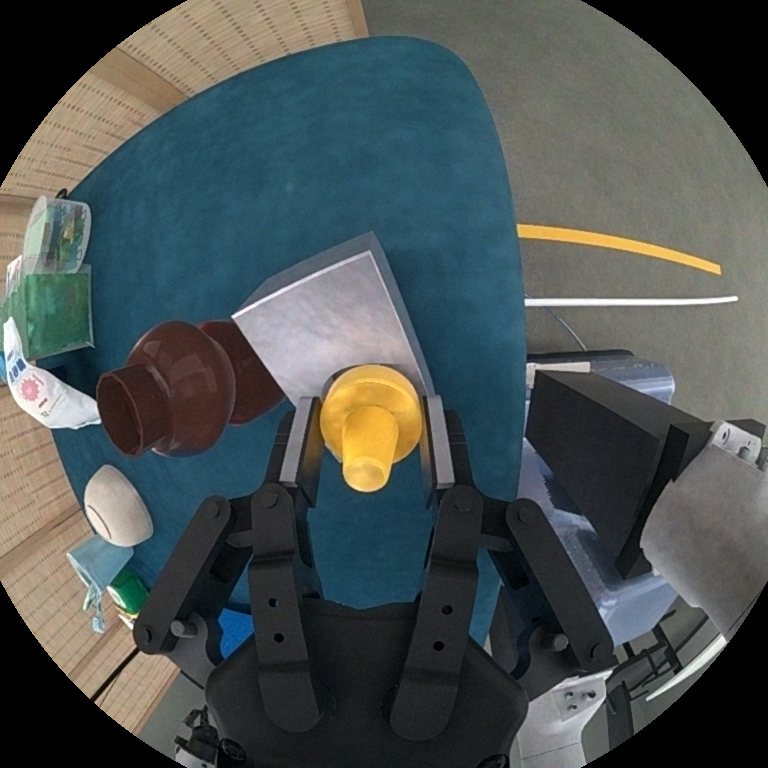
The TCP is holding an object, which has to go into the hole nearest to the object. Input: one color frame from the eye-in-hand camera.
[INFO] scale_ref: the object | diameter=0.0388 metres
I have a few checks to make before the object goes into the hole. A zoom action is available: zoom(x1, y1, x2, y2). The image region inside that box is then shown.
zoom(190, 280, 470, 560)
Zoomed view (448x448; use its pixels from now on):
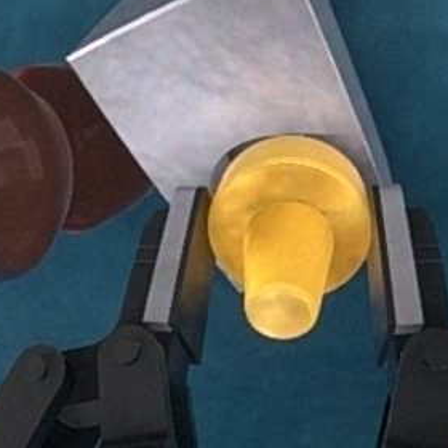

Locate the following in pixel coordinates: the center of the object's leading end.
[292, 203]

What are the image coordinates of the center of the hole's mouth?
[279, 193]

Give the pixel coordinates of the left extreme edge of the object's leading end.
[220, 199]

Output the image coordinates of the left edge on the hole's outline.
[209, 191]

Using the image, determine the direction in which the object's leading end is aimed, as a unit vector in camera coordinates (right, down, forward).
[0.01, -0.39, 0.92]

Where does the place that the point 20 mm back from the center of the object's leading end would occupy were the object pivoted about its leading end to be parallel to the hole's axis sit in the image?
[291, 261]

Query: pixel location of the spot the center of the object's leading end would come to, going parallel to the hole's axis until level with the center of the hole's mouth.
[292, 183]

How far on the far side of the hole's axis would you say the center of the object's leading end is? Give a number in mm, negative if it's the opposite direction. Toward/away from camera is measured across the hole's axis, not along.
-3.9

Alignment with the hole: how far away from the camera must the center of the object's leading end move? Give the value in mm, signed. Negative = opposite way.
3.9

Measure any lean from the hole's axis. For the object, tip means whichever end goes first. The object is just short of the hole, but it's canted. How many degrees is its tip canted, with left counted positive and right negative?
-2°

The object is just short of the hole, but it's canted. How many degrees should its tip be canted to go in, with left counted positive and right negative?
+2°

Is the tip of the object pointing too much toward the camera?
No

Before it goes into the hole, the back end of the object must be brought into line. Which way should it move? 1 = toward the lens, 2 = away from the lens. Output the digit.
2

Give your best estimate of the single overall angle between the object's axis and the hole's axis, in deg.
15
